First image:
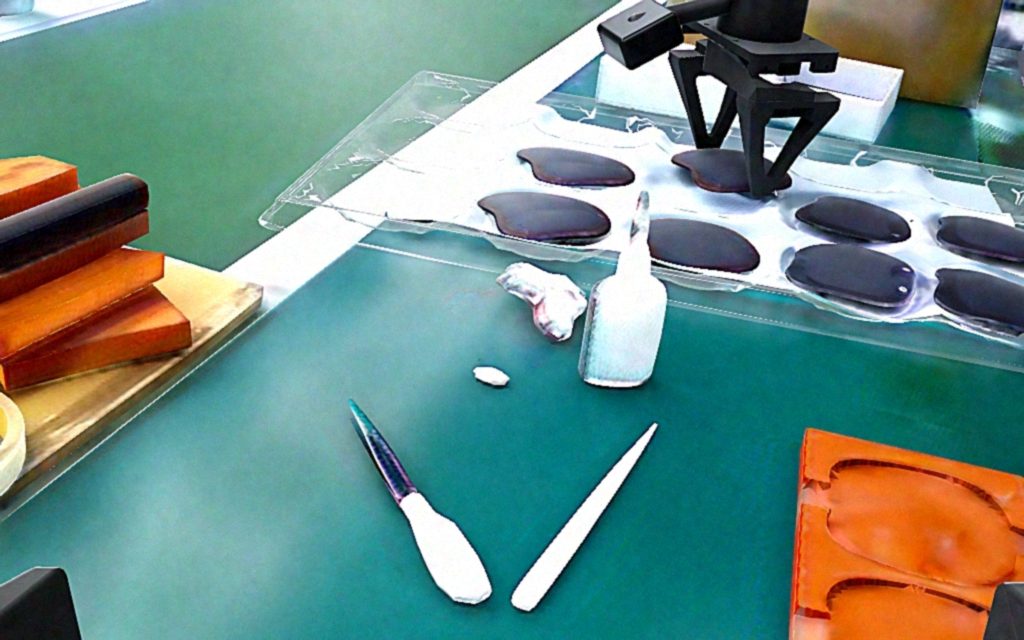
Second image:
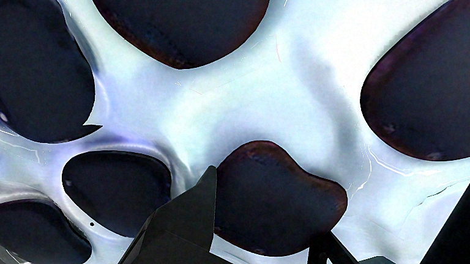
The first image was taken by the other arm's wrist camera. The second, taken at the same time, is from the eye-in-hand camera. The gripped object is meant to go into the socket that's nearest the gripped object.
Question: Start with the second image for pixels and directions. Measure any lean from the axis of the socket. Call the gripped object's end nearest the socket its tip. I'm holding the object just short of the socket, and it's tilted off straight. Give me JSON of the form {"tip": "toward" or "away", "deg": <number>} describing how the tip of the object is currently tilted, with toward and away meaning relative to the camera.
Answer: {"tip": "away", "deg": 2}
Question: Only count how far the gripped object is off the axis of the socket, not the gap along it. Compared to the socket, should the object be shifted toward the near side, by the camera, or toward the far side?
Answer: Toward the near side, 26.2 mm.
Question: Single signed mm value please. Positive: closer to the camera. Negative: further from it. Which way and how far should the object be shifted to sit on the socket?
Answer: 26.2
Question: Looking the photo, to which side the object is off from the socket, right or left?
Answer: Left
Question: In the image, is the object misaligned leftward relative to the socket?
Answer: Yes
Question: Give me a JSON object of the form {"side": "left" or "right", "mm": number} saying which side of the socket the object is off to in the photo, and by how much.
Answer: {"side": "left", "mm": 0.8}
